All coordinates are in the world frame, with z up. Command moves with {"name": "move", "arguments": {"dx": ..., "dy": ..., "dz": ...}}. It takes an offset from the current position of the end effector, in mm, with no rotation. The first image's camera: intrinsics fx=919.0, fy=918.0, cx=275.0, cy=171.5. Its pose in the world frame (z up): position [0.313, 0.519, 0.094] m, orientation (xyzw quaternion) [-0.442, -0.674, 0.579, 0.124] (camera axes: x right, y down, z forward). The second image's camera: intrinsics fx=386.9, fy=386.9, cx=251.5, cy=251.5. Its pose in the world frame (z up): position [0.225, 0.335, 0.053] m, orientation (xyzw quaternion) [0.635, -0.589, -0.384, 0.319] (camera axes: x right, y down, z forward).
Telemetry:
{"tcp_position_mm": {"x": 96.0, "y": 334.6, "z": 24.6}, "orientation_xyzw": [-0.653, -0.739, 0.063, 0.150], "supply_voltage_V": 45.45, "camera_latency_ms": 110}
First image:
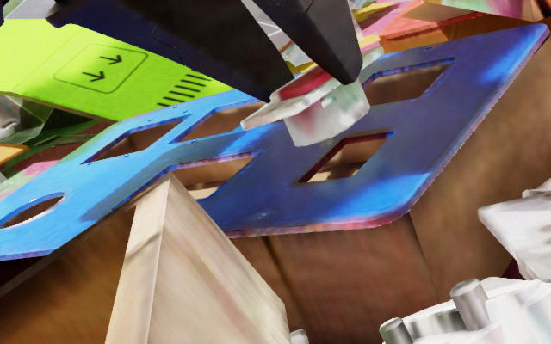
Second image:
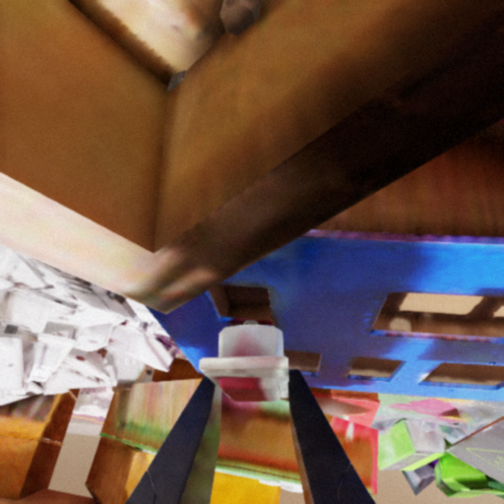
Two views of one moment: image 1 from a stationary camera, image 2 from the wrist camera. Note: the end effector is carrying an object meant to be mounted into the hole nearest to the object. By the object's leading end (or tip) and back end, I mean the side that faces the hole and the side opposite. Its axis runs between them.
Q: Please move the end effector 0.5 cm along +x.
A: {"name": "move", "arguments": {"dx": 5.0, "dy": 0.0, "dz": 0.0}}
